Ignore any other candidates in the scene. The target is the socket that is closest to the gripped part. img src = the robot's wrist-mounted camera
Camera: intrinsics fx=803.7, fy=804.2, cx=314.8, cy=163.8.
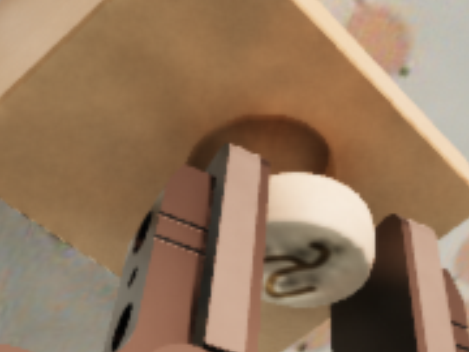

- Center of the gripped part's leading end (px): [300, 217]
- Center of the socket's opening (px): [260, 179]
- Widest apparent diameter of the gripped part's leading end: 143 px
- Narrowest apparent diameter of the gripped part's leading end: 91 px
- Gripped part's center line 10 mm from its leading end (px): [296, 267]
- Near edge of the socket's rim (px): [245, 115]
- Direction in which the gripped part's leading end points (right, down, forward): [0.05, -0.73, 0.68]
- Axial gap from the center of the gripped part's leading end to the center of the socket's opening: 0.0123 m
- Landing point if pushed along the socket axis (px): [289, 174]
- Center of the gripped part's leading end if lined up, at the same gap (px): [268, 223]
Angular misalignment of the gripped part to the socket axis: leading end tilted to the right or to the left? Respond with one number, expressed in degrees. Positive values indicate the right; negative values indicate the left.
13.9
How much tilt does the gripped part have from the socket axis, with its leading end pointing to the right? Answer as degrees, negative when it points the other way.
13.9
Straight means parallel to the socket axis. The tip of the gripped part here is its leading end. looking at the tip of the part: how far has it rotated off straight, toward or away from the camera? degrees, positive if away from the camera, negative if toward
-10.1°
